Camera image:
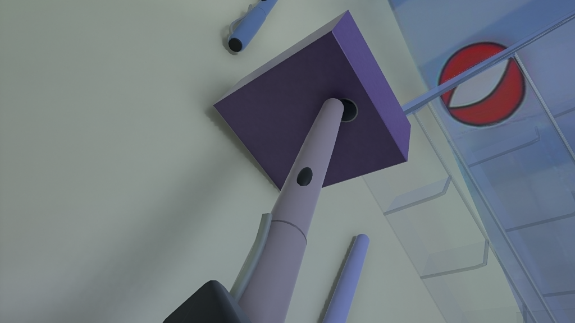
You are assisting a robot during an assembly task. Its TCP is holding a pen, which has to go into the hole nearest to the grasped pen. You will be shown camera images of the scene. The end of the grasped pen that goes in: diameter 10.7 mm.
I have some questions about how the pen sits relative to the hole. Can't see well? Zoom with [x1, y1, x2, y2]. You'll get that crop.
[280, 60, 380, 160]
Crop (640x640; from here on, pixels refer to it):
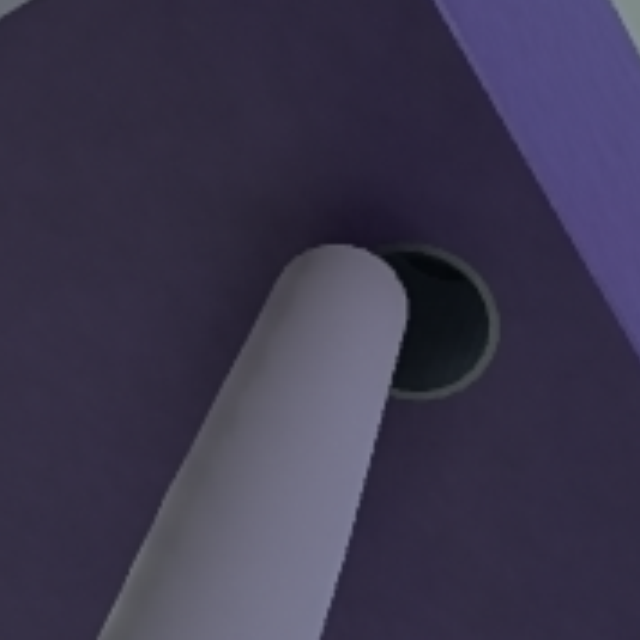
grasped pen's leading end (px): (343, 296)
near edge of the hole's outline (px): (441, 258)
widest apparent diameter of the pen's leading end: 127 px
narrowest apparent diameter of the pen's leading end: 115 px
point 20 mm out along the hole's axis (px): (352, 460)
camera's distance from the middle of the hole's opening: 16.4 cm
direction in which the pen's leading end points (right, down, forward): [0.27, -0.56, 0.79]
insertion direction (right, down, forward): [0.33, -0.58, 0.74]
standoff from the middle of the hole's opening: 2.9 mm
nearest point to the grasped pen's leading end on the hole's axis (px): (402, 341)

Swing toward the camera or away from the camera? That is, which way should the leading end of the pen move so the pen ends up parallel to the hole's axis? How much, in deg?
toward, 4°

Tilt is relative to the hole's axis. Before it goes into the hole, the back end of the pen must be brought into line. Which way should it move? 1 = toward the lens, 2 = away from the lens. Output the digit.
2

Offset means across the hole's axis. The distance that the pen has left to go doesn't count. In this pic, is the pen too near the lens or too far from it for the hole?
Too near

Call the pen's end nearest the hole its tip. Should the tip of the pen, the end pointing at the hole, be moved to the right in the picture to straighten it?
Yes

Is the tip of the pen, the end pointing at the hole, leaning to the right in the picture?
No
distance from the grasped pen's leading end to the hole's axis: 5.6 mm
